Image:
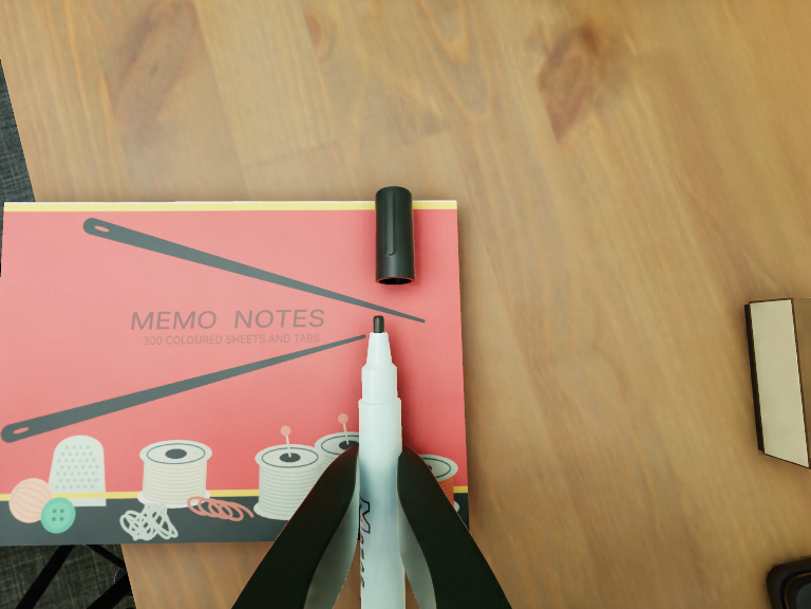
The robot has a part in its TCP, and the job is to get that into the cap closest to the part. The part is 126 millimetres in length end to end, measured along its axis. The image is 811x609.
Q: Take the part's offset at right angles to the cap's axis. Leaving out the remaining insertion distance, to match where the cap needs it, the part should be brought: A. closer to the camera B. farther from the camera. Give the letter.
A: B
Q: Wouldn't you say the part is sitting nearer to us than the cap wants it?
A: Yes
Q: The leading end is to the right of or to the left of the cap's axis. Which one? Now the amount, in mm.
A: 6 mm left
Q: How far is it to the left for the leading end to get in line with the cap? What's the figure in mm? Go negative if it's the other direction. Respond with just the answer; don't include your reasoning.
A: -6
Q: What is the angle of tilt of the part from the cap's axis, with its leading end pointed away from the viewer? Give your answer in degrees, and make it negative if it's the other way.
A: -6
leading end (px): (378,315)
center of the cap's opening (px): (395,281)
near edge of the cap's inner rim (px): (395,277)
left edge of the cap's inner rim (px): (378,281)
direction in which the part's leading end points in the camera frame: [-0.02, -1.00, 0.03]
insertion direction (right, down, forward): [-0.02, -0.99, 0.14]
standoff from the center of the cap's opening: 14 mm
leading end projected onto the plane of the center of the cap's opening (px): (378,277)
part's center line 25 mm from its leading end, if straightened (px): (379,389)
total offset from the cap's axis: 10 mm
